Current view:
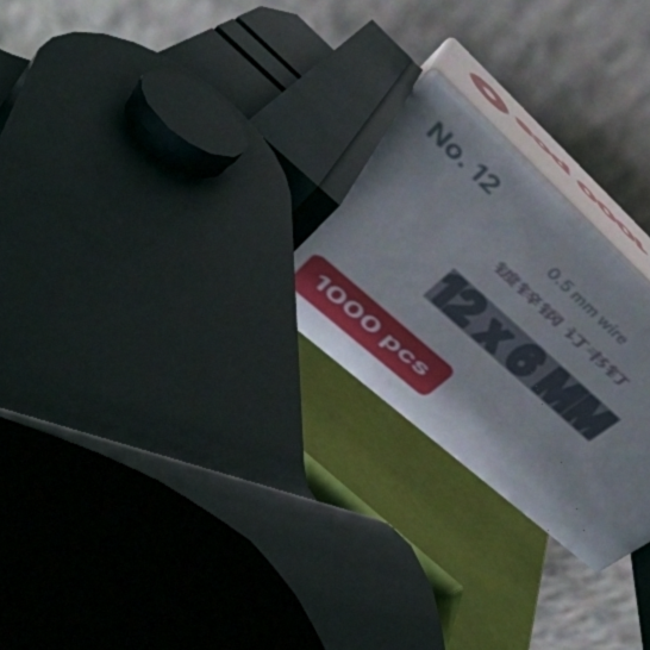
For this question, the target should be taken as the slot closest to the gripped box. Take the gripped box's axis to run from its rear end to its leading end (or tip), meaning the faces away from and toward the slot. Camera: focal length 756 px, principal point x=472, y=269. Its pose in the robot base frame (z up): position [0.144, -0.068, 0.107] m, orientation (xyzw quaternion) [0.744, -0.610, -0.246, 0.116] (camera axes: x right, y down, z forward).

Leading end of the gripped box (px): x=438, y=398
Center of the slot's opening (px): x=293, y=517
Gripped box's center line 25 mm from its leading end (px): x=598, y=271
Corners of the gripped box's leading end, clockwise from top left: x=276, y=218, x=590, y=486, x=597, y=575, x=229, y=278
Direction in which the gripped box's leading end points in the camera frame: [-0.70, 0.61, 0.38]
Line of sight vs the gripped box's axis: 59 degrees
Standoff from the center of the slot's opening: 31 mm
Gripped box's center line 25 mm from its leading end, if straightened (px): x=598, y=284
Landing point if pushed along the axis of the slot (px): x=289, y=504

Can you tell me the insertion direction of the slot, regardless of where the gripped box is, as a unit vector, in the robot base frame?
[-0.81, 0.59, 0.00]

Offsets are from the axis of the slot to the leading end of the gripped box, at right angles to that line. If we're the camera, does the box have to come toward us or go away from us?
toward us

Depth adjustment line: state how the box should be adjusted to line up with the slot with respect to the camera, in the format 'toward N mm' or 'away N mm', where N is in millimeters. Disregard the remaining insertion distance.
toward 1 mm

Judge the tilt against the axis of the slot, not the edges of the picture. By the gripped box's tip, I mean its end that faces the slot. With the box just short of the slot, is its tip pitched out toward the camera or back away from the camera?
Out toward the camera

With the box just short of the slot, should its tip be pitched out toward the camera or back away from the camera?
Back away from the camera

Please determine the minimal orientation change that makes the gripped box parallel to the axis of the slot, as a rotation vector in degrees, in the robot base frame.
[-4, -6, 0]

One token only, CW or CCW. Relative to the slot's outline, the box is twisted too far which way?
CCW

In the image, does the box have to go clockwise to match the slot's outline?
Yes.

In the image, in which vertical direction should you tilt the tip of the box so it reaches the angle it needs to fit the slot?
Up

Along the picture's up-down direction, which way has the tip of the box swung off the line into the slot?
Downward
